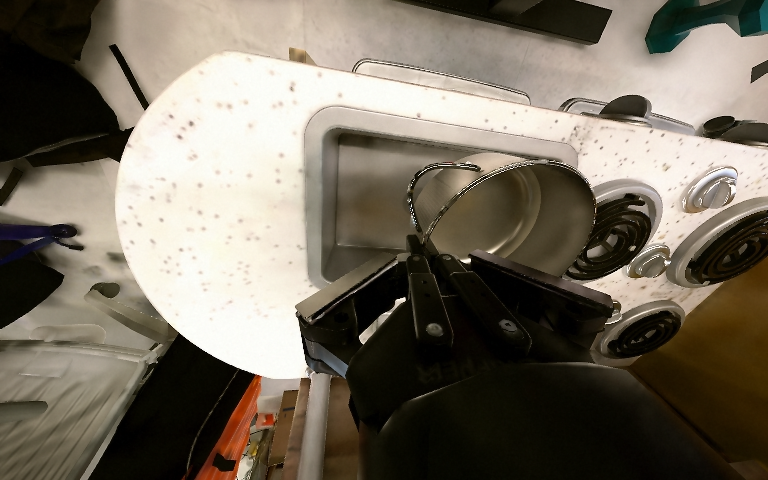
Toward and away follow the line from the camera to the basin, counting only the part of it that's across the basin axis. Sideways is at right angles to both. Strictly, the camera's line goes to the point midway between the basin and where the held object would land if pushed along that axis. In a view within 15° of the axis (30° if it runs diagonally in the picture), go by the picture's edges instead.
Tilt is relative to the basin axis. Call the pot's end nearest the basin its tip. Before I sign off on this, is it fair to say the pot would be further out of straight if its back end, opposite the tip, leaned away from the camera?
Yes

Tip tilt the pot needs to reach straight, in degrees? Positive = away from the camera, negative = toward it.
+2°

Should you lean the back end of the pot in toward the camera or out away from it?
toward

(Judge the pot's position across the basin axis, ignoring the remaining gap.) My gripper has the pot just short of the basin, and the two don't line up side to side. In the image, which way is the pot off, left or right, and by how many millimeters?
Right, 32.1 mm

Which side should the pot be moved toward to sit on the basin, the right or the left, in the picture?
left
